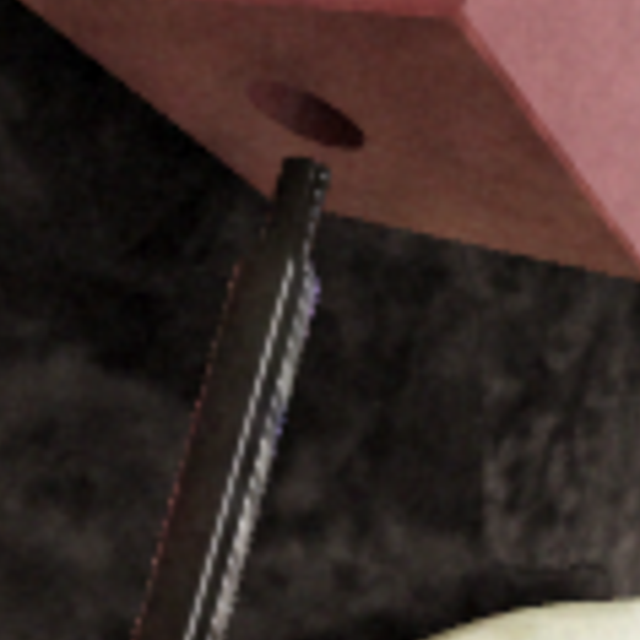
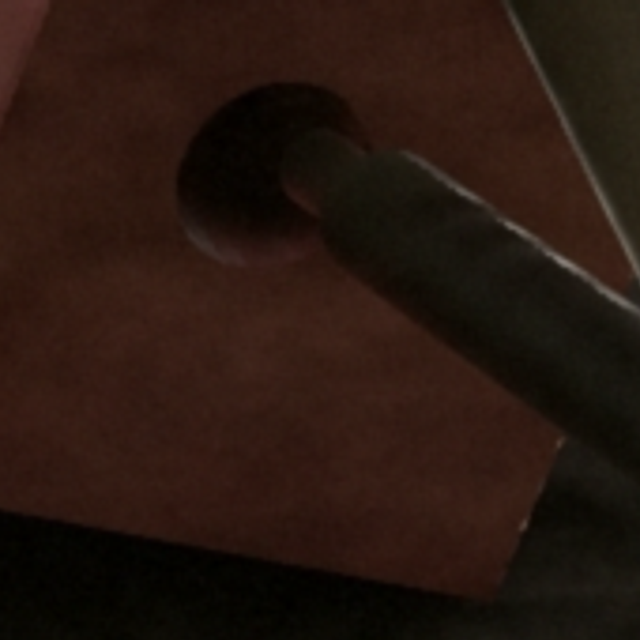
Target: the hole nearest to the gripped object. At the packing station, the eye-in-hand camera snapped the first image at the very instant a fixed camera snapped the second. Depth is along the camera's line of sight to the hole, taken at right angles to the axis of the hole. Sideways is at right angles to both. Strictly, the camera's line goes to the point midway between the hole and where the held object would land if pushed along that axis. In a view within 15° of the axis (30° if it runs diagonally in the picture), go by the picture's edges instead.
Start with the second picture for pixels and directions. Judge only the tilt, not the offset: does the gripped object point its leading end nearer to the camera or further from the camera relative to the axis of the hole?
Further

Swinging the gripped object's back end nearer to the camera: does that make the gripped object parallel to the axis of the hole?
No

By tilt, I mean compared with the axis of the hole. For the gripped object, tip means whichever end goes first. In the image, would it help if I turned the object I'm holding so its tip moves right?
Yes

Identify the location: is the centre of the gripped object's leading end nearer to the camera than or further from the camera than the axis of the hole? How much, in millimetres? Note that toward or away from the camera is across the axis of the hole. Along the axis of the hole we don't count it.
Nearer, 2.5 mm

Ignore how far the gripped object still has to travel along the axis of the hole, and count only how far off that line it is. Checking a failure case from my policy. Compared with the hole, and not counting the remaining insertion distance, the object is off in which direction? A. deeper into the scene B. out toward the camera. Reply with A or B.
B

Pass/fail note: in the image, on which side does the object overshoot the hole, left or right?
Right

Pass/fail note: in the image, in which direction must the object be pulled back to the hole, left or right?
Left
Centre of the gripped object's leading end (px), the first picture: (306, 169)
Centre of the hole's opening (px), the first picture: (304, 115)
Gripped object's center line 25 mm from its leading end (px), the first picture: (249, 376)
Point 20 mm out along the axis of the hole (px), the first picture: (238, 279)
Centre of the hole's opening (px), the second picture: (274, 175)
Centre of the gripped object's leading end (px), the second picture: (316, 167)
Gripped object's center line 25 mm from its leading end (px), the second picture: (446, 259)
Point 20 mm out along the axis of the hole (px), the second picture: (366, 300)
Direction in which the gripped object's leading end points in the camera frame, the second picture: [-0.38, -0.32, 0.87]
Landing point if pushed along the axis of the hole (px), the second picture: (289, 130)
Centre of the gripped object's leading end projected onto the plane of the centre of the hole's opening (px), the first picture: (327, 118)

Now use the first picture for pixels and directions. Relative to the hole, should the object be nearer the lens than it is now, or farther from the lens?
Farther

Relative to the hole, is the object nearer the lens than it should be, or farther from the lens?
Nearer
